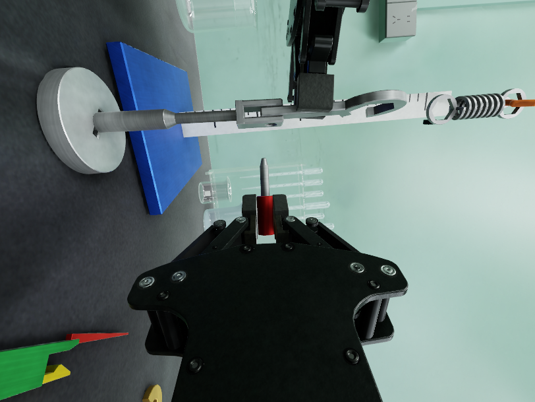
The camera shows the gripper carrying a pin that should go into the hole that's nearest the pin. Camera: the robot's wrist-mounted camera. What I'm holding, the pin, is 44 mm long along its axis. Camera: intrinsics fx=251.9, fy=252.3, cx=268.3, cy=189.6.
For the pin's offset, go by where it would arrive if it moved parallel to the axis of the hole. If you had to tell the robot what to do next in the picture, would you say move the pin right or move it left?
I'd say move it right.
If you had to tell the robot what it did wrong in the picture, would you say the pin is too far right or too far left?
I'd say it's too far left.
